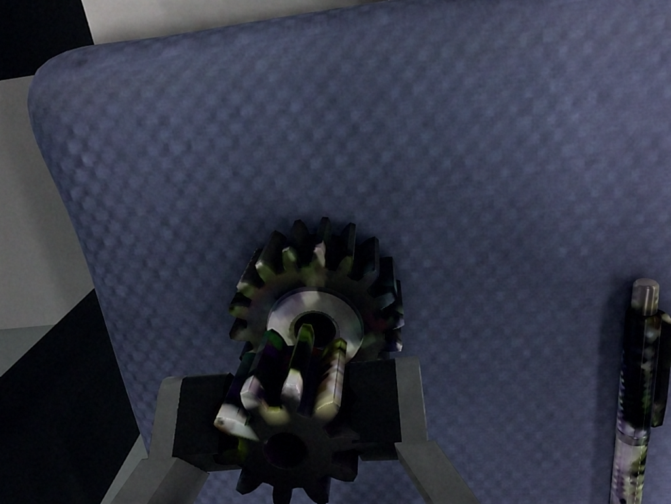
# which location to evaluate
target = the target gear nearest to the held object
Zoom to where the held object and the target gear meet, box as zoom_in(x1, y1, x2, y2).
zoom_in(170, 150, 510, 490)
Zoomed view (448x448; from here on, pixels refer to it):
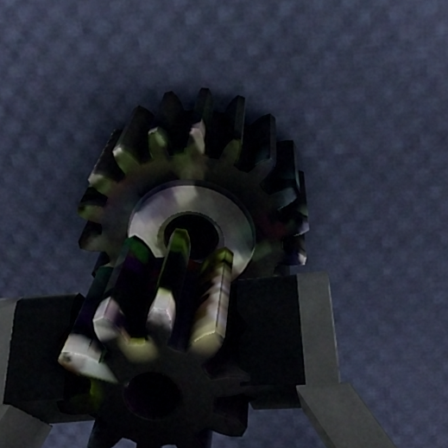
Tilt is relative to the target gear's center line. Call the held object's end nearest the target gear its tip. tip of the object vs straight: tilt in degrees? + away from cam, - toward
+3.5°
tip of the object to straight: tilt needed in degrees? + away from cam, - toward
-3.5°
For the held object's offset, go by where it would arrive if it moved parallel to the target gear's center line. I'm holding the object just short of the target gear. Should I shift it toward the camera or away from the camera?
I should shift it away from the camera.
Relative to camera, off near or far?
Near
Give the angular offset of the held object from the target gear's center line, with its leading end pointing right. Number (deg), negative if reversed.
1.0
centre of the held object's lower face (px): (174, 301)
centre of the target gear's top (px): (190, 241)
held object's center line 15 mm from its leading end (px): (162, 353)
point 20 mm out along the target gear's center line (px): (179, 298)
